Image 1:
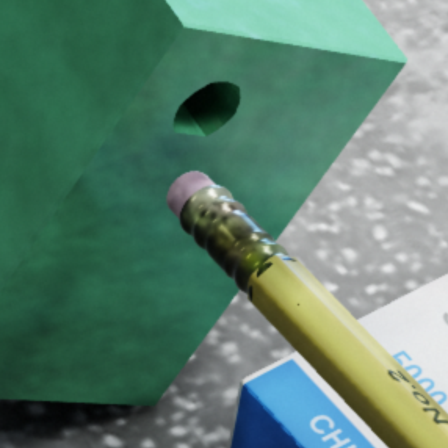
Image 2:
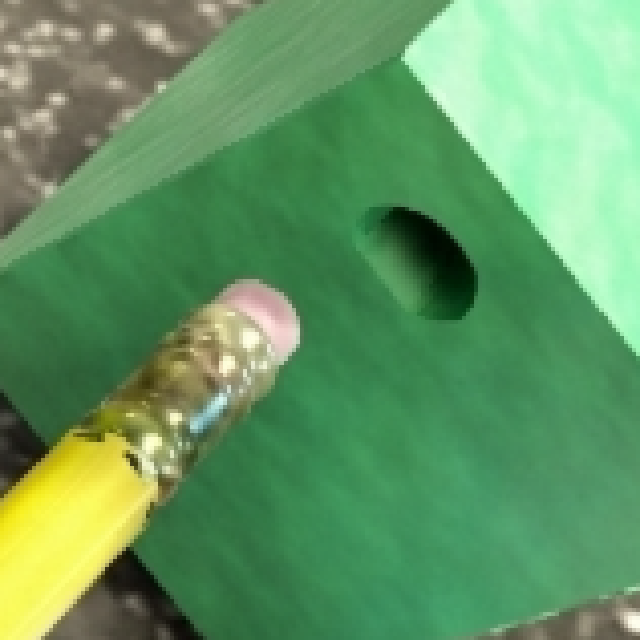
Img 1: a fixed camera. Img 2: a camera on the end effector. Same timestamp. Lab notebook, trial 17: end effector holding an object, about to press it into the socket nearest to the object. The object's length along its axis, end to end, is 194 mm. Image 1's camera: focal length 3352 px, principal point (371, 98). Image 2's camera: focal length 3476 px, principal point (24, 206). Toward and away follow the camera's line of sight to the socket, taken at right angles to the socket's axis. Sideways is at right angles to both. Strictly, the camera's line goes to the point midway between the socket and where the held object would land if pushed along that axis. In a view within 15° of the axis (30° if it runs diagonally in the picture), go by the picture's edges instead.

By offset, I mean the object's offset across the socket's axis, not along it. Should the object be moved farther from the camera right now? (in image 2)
No
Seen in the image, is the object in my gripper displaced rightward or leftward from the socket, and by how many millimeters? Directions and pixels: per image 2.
Leftward, 5 mm
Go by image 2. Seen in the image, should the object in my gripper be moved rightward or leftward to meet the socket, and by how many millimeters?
Rightward, 5 mm
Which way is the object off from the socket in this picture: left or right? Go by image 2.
left
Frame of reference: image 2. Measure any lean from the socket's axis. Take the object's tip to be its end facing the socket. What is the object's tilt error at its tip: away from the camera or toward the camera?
The tip is off by 10° away from the camera.
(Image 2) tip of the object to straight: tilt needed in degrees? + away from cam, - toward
-10°
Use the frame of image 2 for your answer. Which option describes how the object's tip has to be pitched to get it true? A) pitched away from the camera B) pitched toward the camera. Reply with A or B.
B
